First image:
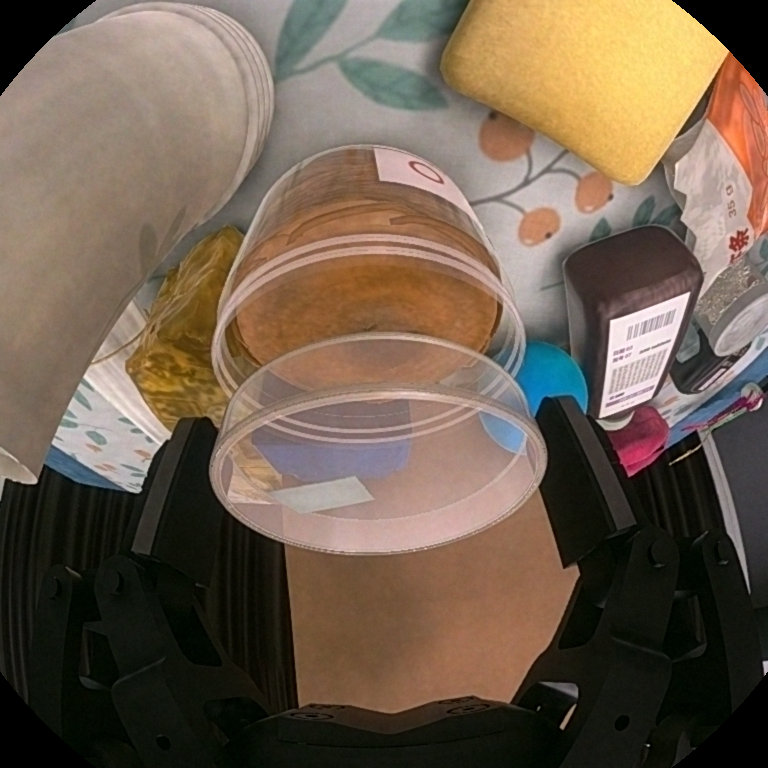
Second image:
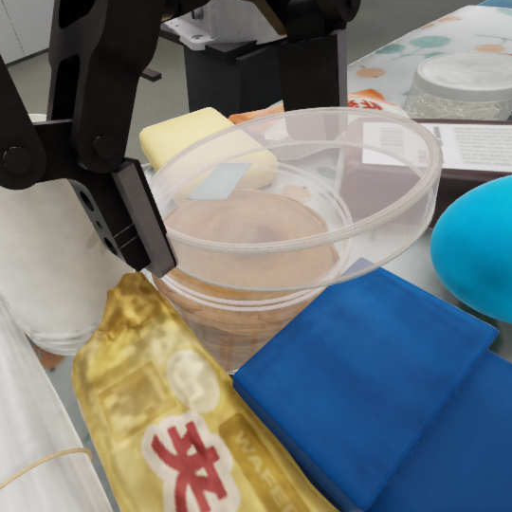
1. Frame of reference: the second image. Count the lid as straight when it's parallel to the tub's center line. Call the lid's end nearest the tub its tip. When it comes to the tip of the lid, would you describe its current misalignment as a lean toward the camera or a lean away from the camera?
Toward
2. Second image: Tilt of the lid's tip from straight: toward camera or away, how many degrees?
Toward, 8°
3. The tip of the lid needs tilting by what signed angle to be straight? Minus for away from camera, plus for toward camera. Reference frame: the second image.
-8°
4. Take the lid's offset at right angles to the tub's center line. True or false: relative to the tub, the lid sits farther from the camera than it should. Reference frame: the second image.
False
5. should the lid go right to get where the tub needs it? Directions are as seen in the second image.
no
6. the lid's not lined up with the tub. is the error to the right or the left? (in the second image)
to the right
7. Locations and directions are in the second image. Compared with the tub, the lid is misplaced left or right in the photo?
Right
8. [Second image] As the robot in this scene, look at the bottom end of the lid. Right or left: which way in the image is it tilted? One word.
right
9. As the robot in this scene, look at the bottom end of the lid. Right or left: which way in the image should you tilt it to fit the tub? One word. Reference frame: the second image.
left
